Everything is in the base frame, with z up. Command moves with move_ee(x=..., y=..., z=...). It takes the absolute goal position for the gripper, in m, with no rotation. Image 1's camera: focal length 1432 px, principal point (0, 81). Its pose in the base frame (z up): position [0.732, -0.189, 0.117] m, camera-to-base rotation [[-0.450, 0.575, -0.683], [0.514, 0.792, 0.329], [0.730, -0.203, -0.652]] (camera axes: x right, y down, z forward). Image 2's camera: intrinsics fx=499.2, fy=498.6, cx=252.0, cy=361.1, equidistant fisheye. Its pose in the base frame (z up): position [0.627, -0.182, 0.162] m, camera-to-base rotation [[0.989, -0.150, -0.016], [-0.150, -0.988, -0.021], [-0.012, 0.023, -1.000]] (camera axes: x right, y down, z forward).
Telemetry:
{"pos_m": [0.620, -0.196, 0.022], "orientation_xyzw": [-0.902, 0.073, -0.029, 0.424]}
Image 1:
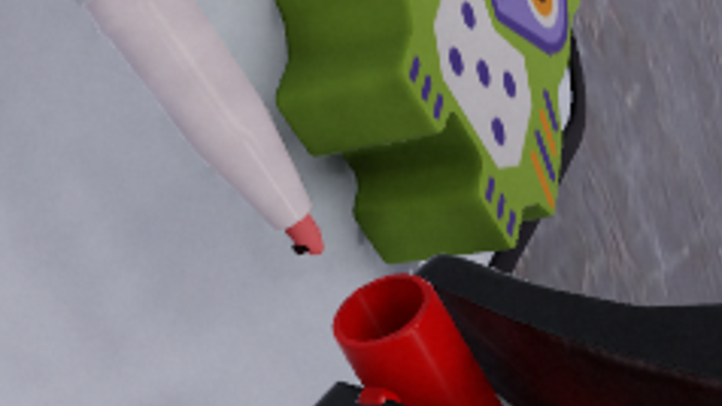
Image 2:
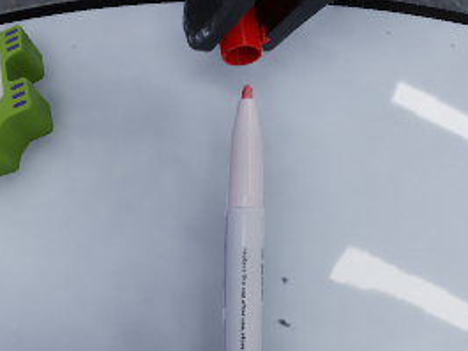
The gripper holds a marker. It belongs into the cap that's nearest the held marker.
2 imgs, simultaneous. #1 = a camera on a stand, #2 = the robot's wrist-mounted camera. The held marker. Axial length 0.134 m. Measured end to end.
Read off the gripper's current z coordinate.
0.022
